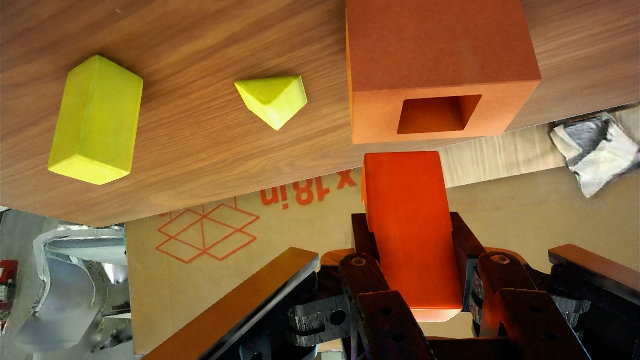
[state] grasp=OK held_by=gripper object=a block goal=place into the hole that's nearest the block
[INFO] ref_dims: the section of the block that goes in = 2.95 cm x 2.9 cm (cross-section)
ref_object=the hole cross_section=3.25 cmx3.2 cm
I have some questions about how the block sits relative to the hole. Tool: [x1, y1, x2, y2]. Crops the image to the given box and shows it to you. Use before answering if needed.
[170, 10, 520, 360]
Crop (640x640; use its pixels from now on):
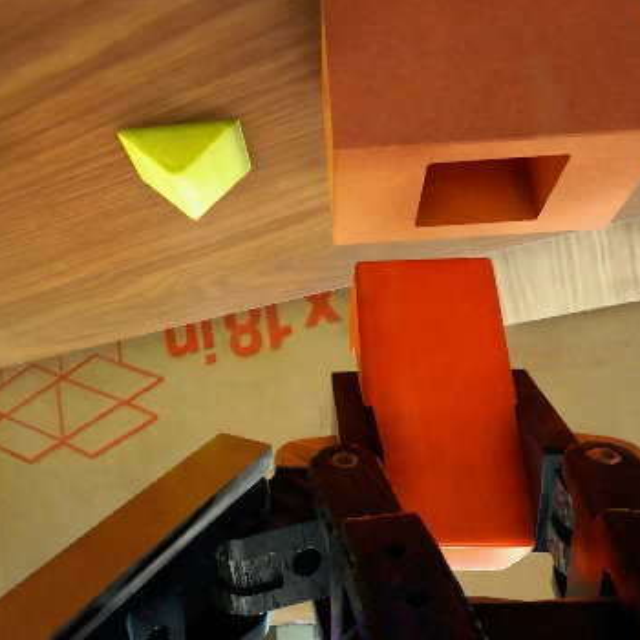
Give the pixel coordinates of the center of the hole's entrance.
(486,193)
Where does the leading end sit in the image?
(414,288)
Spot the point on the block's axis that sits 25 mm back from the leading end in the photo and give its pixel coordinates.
(425,390)
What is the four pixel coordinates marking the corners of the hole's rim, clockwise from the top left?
(427,163), (572,153), (536,220), (413,227)
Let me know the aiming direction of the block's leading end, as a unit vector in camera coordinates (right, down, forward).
[-0.01, -0.89, 0.46]
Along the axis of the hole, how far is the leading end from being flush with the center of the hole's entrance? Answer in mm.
26 mm
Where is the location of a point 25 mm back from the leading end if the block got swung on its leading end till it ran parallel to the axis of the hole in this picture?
(426,394)
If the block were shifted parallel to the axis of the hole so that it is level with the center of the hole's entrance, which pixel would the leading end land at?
(403,188)
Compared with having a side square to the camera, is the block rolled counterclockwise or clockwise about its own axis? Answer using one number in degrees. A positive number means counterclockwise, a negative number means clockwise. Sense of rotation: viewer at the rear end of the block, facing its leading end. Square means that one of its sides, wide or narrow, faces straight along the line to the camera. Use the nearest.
-10
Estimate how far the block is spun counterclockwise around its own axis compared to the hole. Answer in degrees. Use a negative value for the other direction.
-2
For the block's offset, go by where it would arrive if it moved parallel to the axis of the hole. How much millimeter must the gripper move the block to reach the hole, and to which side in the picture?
19 mm to the right
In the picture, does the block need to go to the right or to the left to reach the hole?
It needs to go to the right.
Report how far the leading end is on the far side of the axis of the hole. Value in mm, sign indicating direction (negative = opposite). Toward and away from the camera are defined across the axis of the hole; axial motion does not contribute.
-9
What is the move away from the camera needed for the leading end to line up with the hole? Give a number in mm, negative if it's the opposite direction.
+9
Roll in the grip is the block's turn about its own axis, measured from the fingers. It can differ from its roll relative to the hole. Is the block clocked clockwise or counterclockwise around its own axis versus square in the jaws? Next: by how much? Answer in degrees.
0°
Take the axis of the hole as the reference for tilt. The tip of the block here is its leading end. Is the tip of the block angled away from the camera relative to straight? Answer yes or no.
yes
